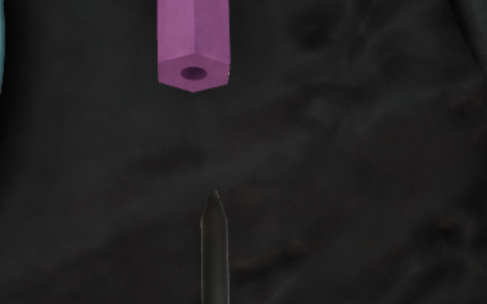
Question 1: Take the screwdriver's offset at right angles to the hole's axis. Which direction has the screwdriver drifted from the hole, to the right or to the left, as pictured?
It has drifted to the right.
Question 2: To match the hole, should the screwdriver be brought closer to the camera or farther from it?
Farther
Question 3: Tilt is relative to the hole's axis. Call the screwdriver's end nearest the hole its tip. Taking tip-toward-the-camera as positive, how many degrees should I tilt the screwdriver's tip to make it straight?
11 degrees
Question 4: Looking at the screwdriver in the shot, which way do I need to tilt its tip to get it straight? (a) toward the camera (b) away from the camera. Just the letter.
a
